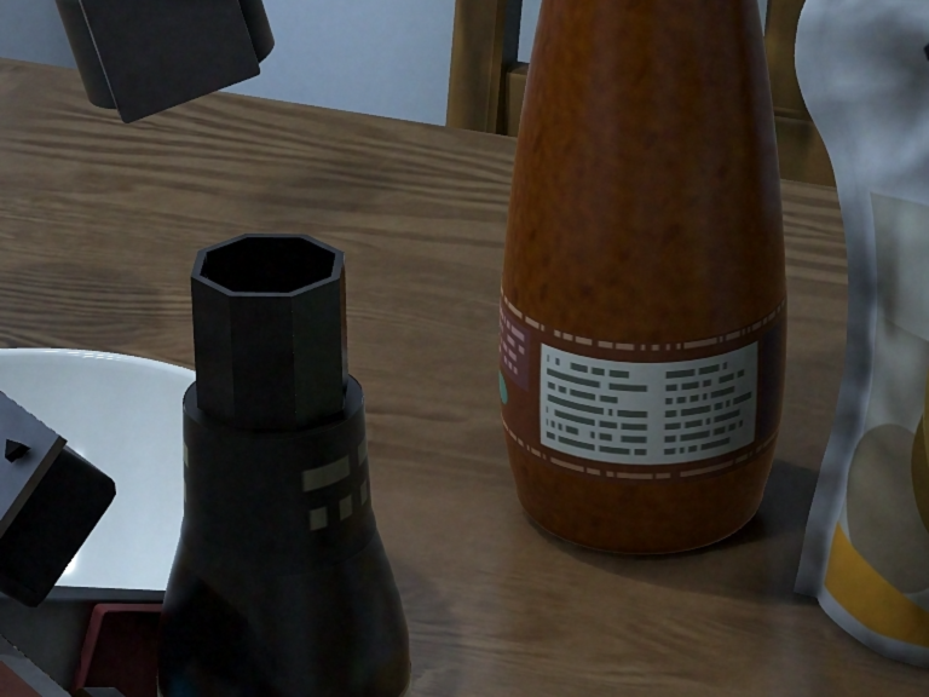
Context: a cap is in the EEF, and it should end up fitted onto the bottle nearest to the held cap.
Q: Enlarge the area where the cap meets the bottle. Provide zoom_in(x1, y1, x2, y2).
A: zoom_in(0, 0, 460, 460)
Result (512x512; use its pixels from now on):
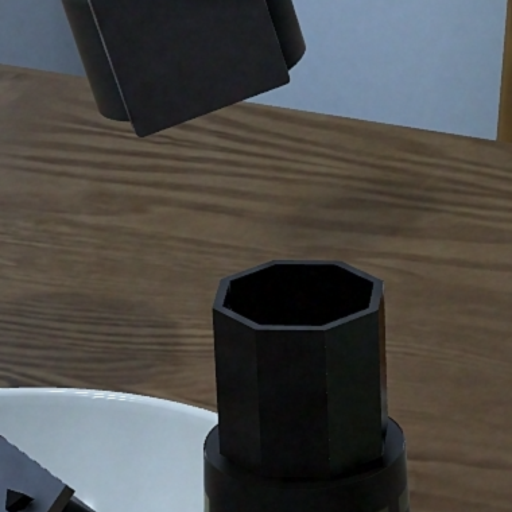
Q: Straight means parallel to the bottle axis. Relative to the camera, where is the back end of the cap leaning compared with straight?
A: Away from the camera
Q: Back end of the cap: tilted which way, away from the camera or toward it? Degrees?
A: Away from the camera, 3°
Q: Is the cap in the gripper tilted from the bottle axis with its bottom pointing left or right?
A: right
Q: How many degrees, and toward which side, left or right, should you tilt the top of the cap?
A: 15 degrees, right
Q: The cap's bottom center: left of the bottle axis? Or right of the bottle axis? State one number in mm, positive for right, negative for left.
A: -12.7
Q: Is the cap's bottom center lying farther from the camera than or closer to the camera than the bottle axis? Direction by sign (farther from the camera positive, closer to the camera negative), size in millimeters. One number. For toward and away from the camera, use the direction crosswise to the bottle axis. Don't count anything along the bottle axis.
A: 9.6
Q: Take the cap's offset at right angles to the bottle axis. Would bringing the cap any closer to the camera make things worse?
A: No
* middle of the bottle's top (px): (299, 294)
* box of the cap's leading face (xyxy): [97, 32, 305, 121]
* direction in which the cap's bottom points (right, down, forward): [0.26, 0.88, 0.40]
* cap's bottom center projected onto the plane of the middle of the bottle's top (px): (210, 270)
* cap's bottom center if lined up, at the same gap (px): (292, 97)
